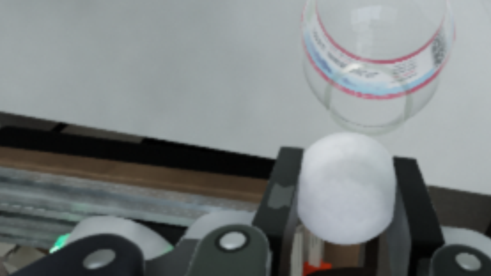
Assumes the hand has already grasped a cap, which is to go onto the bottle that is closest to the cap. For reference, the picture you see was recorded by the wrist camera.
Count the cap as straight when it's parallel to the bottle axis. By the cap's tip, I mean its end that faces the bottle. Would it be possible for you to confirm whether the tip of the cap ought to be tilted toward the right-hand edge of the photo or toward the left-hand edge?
It ought to be tilted toward the right-hand edge.
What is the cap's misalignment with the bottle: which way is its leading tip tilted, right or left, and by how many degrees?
Left, 5 degrees
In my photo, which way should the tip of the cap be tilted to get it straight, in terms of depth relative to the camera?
Toward the camera
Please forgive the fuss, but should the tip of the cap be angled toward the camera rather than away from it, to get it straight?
Yes
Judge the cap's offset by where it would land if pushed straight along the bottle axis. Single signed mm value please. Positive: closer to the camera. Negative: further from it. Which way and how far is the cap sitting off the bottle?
-14.1
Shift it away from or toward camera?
Toward
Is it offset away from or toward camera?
Away
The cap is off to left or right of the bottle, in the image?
Left
